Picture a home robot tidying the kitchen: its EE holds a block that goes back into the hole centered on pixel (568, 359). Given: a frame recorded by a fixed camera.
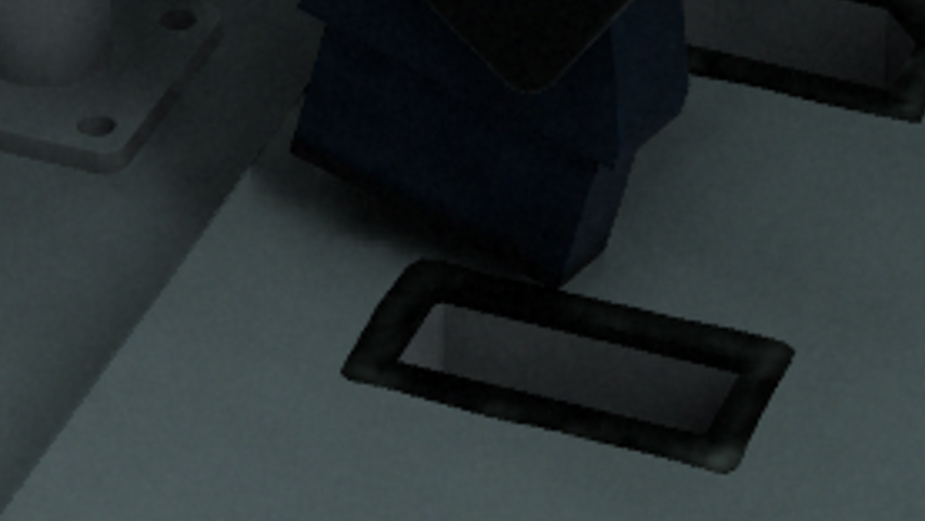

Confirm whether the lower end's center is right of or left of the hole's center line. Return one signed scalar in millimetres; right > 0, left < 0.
-7.0

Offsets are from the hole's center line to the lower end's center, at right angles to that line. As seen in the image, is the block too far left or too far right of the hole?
Too far left

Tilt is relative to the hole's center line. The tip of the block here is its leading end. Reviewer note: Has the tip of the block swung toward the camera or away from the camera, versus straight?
The tip has swung 4° toward the camera.

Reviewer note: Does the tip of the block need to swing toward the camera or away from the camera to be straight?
The tip needs to swing 4° away from the camera.

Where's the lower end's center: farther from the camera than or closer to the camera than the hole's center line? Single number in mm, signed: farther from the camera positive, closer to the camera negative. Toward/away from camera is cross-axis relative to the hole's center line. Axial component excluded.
+10.9

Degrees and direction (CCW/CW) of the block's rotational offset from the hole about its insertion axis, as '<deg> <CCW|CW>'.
7 CW

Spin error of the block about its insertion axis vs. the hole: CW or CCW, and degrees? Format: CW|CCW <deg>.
CW 7

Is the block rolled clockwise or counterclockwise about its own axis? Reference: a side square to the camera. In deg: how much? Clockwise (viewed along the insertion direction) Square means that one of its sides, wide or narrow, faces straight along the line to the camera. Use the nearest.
clockwise, 19 degrees

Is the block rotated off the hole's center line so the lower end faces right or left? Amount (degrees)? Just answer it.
left, 15 degrees

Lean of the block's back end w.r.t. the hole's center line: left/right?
right

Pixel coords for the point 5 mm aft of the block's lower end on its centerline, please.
(469, 131)

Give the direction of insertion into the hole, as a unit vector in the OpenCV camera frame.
[-0.08, 0.78, 0.63]

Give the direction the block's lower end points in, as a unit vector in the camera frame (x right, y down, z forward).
[-0.32, 0.80, 0.51]

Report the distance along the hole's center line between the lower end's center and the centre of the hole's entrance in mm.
3.2 mm

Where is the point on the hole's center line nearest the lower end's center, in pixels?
(568, 315)

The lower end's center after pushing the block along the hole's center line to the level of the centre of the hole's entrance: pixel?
(448, 244)

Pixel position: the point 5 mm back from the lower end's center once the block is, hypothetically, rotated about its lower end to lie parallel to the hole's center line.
(447, 132)
